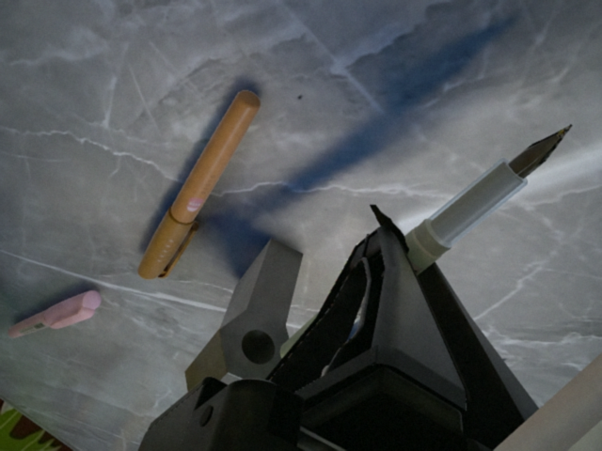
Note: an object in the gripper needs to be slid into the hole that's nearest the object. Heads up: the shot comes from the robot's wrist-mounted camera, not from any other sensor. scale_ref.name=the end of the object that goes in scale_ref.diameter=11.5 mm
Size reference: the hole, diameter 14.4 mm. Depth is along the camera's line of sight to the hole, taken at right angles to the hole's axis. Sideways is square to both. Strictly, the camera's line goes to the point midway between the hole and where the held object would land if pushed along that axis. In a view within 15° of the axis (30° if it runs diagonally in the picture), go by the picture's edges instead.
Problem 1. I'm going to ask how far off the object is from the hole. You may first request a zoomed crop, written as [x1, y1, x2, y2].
[180, 290, 340, 450]
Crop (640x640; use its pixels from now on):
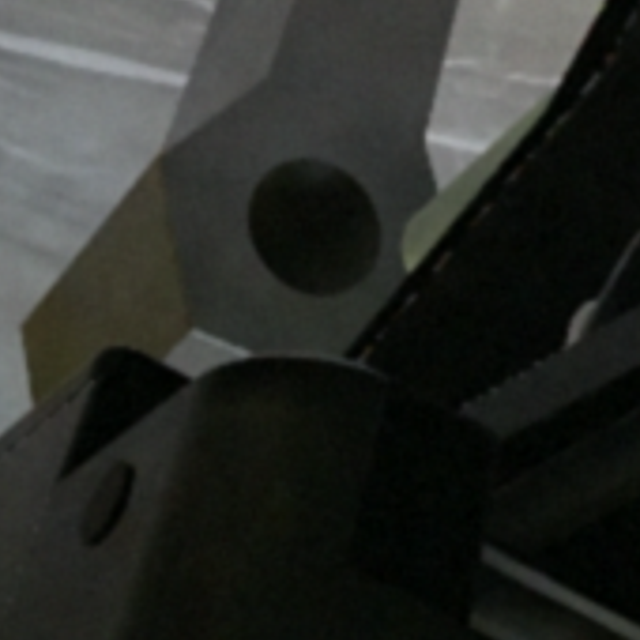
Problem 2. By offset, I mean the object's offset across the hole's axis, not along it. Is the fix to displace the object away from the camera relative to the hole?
No
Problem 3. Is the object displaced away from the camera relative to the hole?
Yes
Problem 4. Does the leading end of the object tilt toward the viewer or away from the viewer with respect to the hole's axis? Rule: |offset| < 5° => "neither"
toward
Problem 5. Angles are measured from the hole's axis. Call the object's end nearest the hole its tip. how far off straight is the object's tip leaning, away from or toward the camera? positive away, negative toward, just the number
-11°
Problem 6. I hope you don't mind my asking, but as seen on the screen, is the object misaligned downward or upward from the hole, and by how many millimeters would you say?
Downward, 10.7 mm
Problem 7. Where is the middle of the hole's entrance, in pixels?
[315, 226]
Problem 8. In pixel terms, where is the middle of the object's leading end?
[435, 263]
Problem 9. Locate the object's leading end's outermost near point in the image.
[410, 288]
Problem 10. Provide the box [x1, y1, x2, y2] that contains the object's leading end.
[395, 220, 474, 308]
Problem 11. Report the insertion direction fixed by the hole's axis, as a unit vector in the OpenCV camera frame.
[-0.45, 0.56, 0.70]
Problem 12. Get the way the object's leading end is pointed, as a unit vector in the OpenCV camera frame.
[-0.57, 0.61, 0.55]
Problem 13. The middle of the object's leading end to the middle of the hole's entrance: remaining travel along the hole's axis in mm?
5.0 mm
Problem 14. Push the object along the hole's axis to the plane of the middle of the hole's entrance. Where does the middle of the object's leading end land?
[413, 282]
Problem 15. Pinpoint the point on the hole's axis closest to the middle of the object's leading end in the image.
[335, 206]
